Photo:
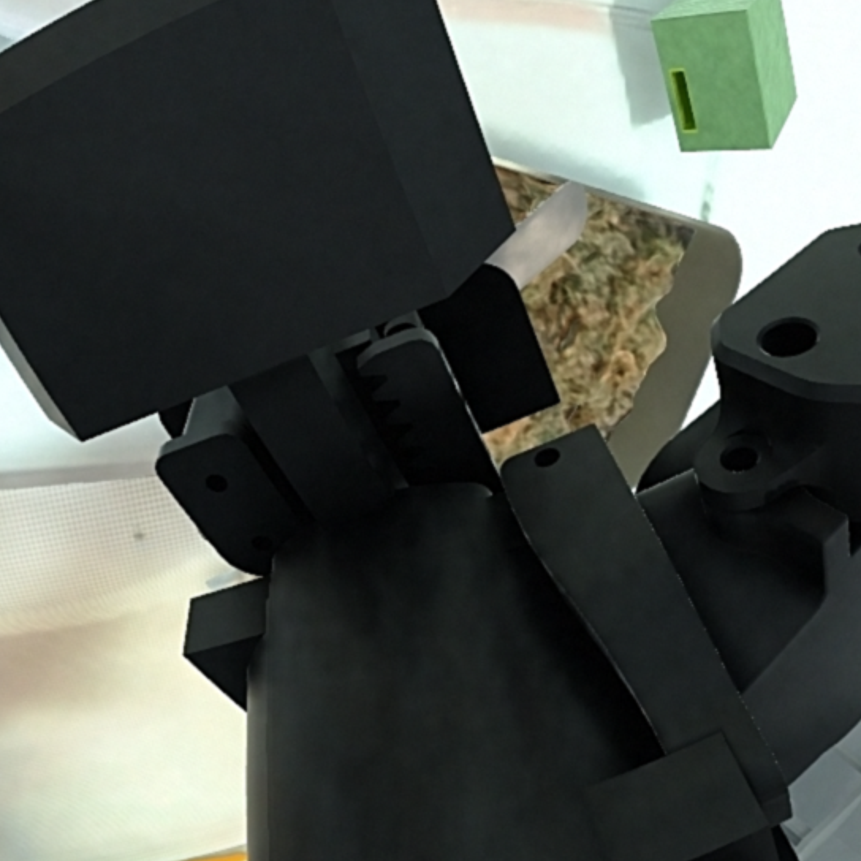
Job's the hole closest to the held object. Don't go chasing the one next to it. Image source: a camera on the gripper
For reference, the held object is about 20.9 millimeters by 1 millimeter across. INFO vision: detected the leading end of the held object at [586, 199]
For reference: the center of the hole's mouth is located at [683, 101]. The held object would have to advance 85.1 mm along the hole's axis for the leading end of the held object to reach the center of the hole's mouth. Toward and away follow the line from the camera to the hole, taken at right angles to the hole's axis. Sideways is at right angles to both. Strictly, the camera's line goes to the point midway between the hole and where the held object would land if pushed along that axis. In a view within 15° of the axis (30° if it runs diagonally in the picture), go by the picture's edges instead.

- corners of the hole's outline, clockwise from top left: [669, 72], [683, 71], [696, 129], [683, 129]
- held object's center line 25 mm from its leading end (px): [541, 238]
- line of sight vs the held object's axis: 44.4°
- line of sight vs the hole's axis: 29.9°
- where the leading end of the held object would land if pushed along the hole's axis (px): [674, 97]
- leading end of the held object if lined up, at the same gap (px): [597, 204]
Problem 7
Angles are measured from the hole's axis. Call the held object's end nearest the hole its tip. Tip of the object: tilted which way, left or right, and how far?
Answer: 6.0° to the right
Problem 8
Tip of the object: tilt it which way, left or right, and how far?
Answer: 6.0° to the left
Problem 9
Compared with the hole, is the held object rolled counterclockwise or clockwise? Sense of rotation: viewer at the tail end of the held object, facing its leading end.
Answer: clockwise
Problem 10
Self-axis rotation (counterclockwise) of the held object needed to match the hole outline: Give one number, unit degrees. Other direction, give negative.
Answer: 7.0
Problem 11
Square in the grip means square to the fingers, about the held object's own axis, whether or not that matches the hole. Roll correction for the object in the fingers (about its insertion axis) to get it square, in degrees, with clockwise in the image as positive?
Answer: -9.1°
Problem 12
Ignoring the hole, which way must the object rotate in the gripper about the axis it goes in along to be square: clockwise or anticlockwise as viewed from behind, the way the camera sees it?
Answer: anticlockwise
